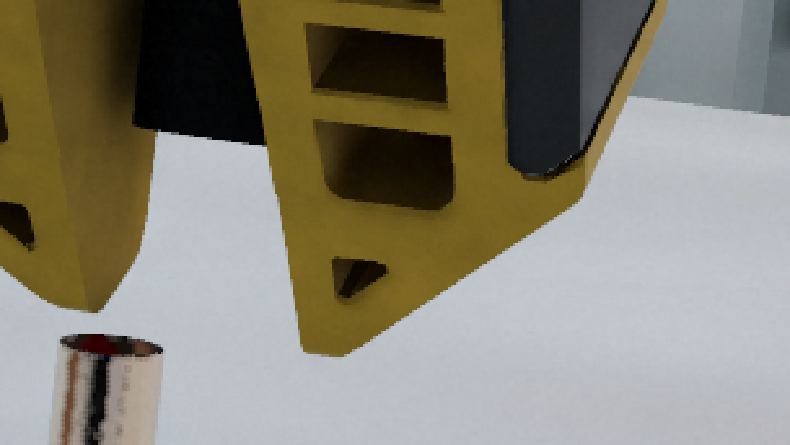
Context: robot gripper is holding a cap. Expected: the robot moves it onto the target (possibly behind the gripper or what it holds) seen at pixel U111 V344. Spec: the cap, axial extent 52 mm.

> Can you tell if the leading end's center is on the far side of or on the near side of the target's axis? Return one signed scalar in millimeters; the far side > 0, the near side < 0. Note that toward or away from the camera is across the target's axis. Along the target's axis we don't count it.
-2.5
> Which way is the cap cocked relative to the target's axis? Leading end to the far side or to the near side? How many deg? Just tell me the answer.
0°
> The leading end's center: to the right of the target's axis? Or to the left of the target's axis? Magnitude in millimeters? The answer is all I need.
right, 8.5 mm
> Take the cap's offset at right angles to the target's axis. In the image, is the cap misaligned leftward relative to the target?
No
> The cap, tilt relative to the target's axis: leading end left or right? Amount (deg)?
0°
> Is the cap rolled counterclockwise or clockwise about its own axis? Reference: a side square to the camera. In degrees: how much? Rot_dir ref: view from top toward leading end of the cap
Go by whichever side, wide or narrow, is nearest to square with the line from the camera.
clockwise, 17°
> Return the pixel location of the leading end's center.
(234, 129)
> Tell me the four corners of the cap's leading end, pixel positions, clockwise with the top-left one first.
(122, 126), (180, 108), (342, 132), (291, 150)
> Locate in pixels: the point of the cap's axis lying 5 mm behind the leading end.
(240, 70)
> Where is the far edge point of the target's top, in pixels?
(113, 334)
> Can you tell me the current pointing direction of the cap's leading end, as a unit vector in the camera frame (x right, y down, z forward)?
[-0.10, 0.99, 0.12]
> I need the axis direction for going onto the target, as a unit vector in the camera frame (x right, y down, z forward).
[-0.11, 0.99, 0.12]
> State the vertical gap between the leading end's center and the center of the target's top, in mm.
19.9 mm
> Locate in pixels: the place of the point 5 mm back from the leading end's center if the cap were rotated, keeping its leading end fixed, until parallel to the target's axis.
(240, 70)
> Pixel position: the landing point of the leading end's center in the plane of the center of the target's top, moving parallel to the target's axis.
(210, 360)
